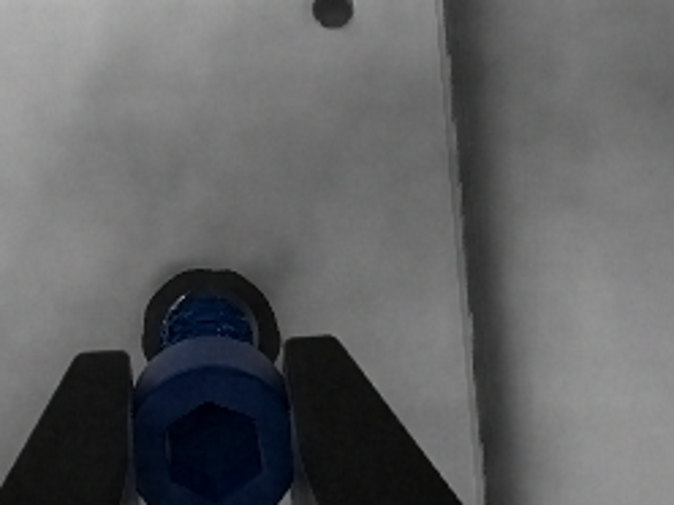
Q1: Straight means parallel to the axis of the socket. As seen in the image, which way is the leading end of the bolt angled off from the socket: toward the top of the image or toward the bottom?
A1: top
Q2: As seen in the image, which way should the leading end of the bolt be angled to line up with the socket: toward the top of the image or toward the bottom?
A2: bottom
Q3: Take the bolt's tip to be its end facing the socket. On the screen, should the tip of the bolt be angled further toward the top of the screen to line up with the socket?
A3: No
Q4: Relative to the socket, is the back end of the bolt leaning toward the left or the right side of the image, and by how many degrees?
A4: Toward the right side, 4 degrees
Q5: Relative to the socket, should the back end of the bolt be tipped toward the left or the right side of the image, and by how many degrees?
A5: Toward the left side, 4 degrees
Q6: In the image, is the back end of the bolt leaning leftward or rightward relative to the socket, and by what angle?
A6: Rightward, 4°
